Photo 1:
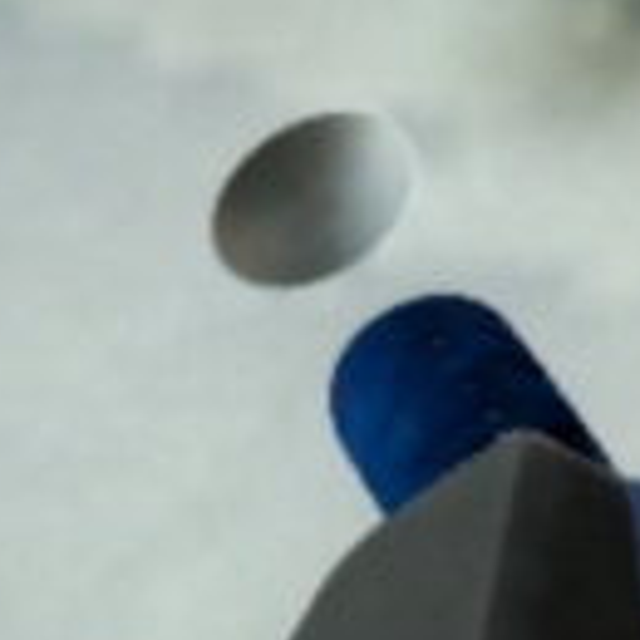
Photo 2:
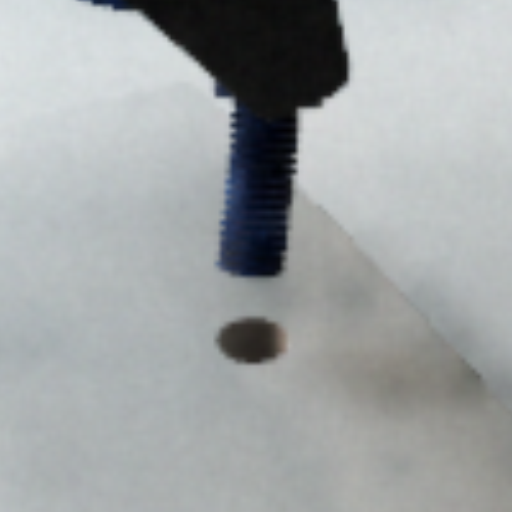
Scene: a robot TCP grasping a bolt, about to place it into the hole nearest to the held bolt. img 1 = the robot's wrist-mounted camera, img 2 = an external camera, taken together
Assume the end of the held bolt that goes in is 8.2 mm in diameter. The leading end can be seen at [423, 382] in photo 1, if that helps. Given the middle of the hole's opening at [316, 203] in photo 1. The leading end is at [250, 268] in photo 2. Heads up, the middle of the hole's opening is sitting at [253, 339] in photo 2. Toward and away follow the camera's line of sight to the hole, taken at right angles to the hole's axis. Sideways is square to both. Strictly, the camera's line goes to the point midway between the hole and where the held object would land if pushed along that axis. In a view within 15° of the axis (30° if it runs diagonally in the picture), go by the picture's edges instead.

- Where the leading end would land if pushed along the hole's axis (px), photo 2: [250, 340]
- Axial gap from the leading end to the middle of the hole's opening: 11.0 mm
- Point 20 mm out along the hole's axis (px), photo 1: [525, 528]
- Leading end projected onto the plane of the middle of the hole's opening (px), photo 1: [314, 211]
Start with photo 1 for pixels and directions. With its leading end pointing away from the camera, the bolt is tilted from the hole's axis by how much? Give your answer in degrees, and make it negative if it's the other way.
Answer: 20
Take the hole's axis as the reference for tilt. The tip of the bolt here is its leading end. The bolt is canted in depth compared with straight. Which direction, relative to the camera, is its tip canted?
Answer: Away from the camera
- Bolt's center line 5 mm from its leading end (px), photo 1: [459, 437]
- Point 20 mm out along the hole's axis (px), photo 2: [252, 203]
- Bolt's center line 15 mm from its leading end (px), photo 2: [263, 145]
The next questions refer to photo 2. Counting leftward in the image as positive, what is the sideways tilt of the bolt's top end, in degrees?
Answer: -7°
